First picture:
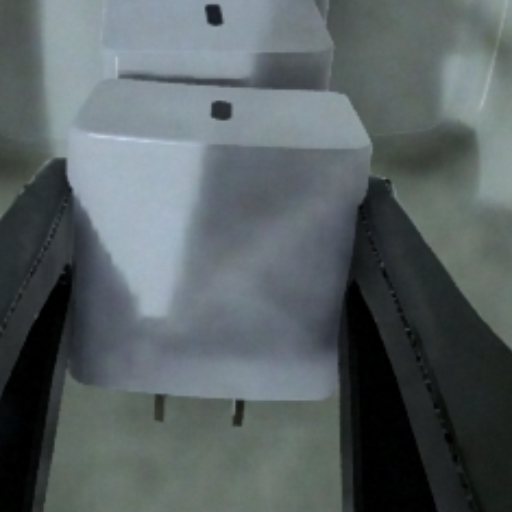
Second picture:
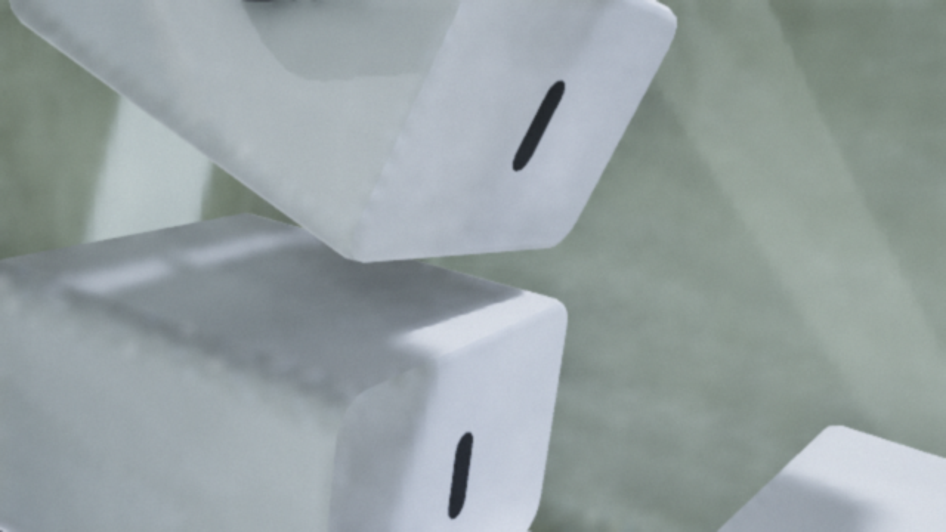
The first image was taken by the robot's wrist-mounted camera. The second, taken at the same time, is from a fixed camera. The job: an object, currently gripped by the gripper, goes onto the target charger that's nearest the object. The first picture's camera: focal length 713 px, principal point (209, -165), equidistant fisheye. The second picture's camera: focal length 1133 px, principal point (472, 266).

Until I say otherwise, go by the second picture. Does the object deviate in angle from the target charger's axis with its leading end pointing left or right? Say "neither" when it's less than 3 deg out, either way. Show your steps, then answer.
Leading end at (302, 143)
10 mm back along its center line: (344, 47)
If it were straight, that would be at (311, 36)
The difference has a component of 34.1 px right
At about 11.0 px/mm, that's 34.1 / 11.0 = 3.1 mm
Its tail end leans asin(3.1 / 10) = 18° that way, so its leading end points left
=> Left
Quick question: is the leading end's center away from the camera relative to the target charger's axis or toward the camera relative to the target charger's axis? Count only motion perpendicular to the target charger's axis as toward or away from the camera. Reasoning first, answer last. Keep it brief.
The second picture: leading end at (302, 143), target charger at (288, 279)
The first picture: leading end at (214, 203), target charger at (214, 152)
Let g be the gap along the axis, d the offset away from the second picture's camera, and s the offset to the right in the second picture
s ≈ 0.2 mm
In the second picture it looks 12.9 mm out along the axis: 0.96 g + 0.29 d = 12.9
In the first picture it looks -1.1 mm across the axis (right is positive): -0.87 d - 0.5 s = -1.1
Solving: g = 13.1 mm, d = 1.1 mm
=> Away
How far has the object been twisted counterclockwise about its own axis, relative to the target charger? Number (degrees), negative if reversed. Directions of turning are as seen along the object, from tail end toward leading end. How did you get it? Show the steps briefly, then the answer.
Across its leading end, its midline runs from (158, 44) to (471, 258)
Matched to the target charger, that would run from (154, 44) to (474, 258)
So it's rolled about 1° clockwise
=> -1
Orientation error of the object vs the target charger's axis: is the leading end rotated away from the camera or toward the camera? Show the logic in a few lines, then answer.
If it were straight, the object would be seen about 80° from end-on
It's seen about 75° from end-on
Its tail end leans 80 - 75 = 5° toward the camera, so its leading end points away from the camera
=> Away
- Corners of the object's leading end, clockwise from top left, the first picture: (103, 75), (341, 89), (315, 310), (98, 296)
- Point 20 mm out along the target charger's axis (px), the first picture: (224, 230)
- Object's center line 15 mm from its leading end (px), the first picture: (211, 246)
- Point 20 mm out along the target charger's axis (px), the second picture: (306, 71)
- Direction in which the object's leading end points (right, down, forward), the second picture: [-0.43, 0.85, 0.29]
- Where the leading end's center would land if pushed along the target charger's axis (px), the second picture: (291, 276)
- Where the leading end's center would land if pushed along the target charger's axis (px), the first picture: (208, 154)
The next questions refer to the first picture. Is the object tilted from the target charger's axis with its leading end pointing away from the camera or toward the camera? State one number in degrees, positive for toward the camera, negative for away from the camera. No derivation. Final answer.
-18
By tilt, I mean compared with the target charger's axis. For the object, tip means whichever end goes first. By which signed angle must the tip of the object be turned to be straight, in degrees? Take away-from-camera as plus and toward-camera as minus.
-18°
